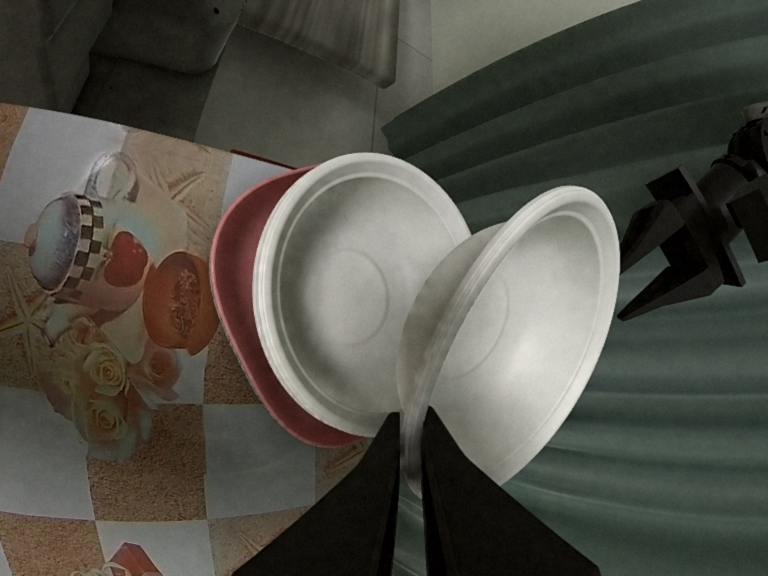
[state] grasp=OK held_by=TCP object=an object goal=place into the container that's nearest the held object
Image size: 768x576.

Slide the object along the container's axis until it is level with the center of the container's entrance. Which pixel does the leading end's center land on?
(431, 326)
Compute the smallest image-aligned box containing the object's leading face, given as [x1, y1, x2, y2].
[400, 242, 519, 399]
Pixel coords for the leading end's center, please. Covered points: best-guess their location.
(468, 325)
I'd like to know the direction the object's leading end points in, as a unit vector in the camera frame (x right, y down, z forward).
[-0.56, -0.31, 0.77]
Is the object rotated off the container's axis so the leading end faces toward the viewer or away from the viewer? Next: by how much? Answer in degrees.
Away, 3°
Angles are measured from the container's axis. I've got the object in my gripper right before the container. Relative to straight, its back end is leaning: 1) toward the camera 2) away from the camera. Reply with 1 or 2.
1
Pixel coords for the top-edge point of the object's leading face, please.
(489, 242)
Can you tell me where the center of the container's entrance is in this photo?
(401, 291)
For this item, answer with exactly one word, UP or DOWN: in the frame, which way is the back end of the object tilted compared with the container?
DOWN
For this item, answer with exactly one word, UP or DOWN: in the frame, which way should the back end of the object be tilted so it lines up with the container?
UP
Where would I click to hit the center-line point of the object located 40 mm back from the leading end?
(539, 363)
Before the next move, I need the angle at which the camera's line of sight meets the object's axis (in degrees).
55°
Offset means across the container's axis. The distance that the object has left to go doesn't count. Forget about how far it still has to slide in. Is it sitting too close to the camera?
No
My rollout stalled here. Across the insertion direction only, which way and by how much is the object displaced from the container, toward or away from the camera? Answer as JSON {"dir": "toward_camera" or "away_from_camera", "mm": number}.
{"dir": "away_from_camera", "mm": 19.6}
